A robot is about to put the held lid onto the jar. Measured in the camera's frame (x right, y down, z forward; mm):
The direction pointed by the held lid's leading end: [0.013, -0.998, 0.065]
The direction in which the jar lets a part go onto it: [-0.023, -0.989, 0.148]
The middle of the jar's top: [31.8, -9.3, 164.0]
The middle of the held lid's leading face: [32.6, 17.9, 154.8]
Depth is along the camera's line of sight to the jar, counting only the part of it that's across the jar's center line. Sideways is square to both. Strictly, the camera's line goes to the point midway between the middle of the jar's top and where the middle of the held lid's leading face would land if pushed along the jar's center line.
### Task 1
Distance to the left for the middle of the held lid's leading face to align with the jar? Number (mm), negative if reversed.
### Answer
1.2
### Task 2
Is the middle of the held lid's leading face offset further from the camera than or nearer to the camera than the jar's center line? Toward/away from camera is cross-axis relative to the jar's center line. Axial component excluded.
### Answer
Nearer
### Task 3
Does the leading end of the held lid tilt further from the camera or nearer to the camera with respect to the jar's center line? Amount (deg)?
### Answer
Nearer, 4°
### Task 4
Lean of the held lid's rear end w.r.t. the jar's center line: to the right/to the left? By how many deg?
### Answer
Left, 3°
